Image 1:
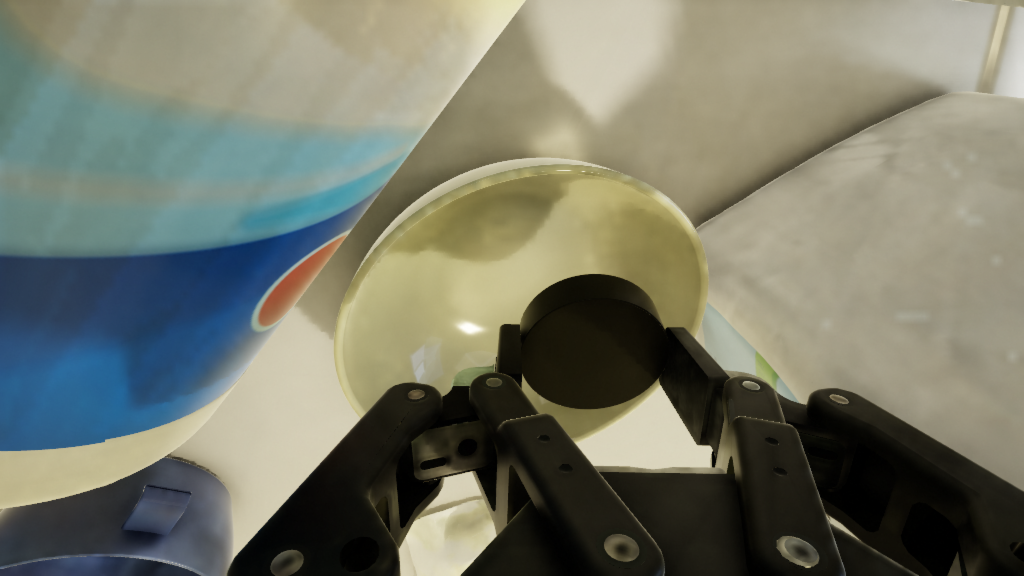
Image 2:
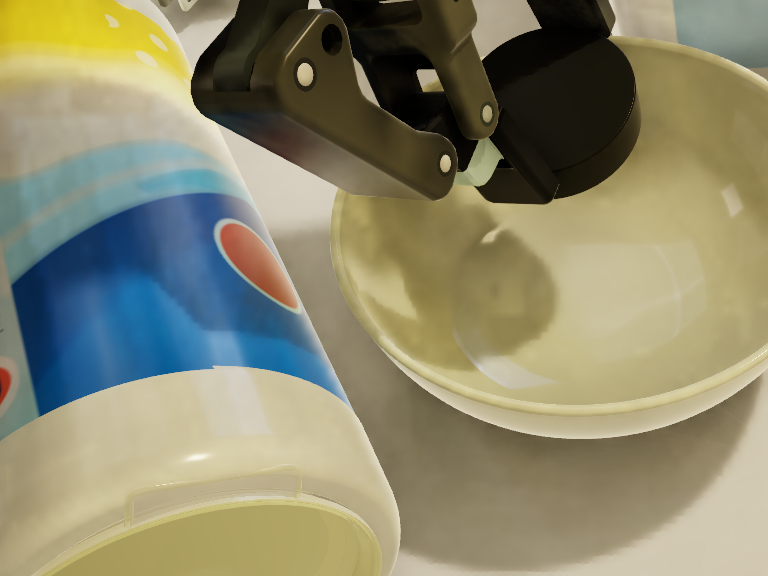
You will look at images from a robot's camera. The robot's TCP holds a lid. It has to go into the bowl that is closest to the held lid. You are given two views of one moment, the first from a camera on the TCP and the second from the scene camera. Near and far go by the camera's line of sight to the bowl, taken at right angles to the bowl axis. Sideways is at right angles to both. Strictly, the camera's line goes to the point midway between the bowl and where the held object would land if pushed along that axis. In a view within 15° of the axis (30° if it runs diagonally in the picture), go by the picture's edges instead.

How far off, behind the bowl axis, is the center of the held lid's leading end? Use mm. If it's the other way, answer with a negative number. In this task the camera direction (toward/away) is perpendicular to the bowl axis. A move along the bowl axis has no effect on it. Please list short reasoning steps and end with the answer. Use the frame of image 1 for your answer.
Image 1: leading end at (588, 331), bowl at (533, 346)
Image 2: leading end at (554, 126), bowl at (575, 198)
Let g be the gap along the axis, d the offset away from image 1's camera, and s the offset to the right in image 1
s ≈ 20.3 mm
In image 1 it looks 2.2 mm out along the axis: 0.72 g + 0.69 d - 0.05 s = 2.2
In image 2 it looks -4.5 mm across the axis (right is positive): 1.0 d = -4.5
Solving: g = 8.8 mm, d = -4.5 mm
So: -4.5
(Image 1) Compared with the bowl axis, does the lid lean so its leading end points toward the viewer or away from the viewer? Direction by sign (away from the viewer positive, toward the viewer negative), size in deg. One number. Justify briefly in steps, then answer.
If it were straight, the lid would be seen about 47° from end-on
It's seen about 40° from end-on
Its rear end leans 47 - 40 = 7° toward the viewer, so its leading end points away from the viewer
So: 7
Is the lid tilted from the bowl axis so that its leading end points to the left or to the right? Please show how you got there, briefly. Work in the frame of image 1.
Leading end at (588, 331)
10 mm back along its center line: (592, 350)
If it were straight, that would be at (599, 351)
The difference has a component of 6.2 px to the left
At about 2.99 px/mm, that's 6.2 / 2.99 = 2.1 mm
Its rear end leans asin(2.1 / 10) = 12° that way, so its leading end points to the right
So: Right
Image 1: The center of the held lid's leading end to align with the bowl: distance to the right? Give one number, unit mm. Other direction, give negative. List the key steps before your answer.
Leading end at (588, 331), bowl at (533, 346)
Gap along the axis ≈ 8.8 mm
Pushed straight in, it lands at (579, 315)
Its miss has a component of 54.9 px to the right
Scale that way ≈ 2.7 px/mm
Offset = 54.9 / 2.7 = 20.3 mm
So: -20.3
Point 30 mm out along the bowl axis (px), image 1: (558, 409)
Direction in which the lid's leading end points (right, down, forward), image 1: [0.00, -0.57, 0.82]
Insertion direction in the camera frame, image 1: [-0.23, -0.58, 0.78]
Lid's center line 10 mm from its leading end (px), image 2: (547, 106)
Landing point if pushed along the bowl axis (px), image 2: (556, 148)
